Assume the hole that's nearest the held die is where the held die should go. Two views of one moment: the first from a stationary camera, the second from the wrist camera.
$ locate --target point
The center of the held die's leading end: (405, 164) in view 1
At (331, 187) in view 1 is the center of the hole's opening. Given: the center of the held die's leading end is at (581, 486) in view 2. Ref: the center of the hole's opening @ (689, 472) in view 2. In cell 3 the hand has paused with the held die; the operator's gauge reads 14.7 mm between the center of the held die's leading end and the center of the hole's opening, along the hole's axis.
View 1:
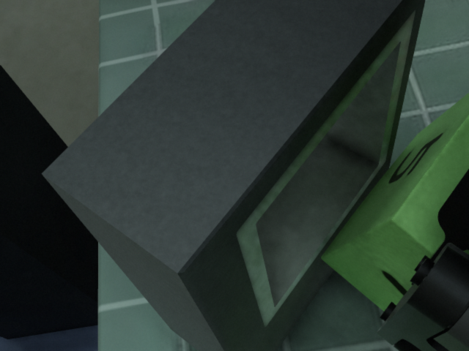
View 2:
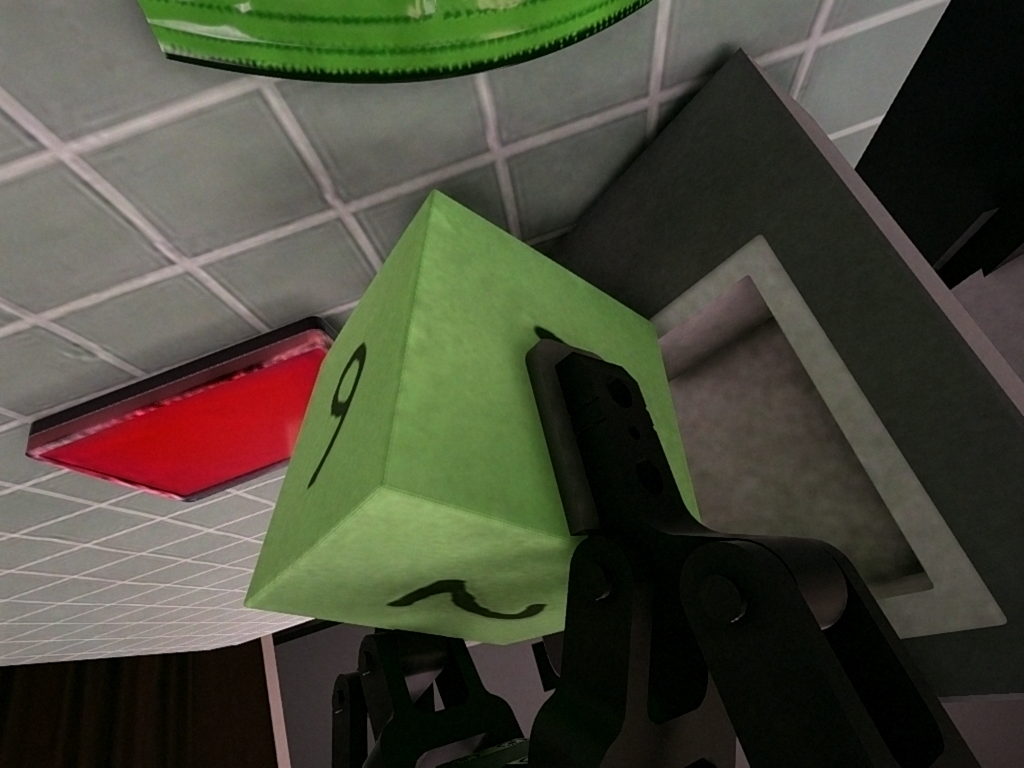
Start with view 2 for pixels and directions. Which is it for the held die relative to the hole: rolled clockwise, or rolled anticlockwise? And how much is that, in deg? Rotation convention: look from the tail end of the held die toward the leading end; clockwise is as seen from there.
Anticlockwise, 1.4°
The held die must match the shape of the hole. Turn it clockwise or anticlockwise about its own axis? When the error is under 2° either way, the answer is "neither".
neither
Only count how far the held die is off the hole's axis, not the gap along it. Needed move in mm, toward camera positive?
25 mm
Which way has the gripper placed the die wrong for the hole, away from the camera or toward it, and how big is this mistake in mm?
Away from the camera, 25 mm.
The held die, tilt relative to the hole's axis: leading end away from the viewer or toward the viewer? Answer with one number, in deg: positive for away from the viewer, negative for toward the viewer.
-3.7
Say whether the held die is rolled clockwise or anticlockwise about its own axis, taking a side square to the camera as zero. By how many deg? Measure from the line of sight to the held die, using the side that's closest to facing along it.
Anticlockwise, 34.6°
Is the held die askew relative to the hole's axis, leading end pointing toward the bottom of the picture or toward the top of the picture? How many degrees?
Down, 19.0°
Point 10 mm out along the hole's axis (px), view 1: (357, 202)
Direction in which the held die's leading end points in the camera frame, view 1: [-0.76, -0.64, 0.10]
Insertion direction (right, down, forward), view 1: [-0.78, -0.48, 0.39]
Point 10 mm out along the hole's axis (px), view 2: (666, 473)
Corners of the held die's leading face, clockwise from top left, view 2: (509, 433), (656, 324), (723, 589), (507, 647)
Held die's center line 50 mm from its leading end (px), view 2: (425, 429)
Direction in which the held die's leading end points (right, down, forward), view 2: [0.81, 0.37, 0.46]
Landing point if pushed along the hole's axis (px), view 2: (616, 483)
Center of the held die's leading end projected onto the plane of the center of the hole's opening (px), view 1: (368, 145)
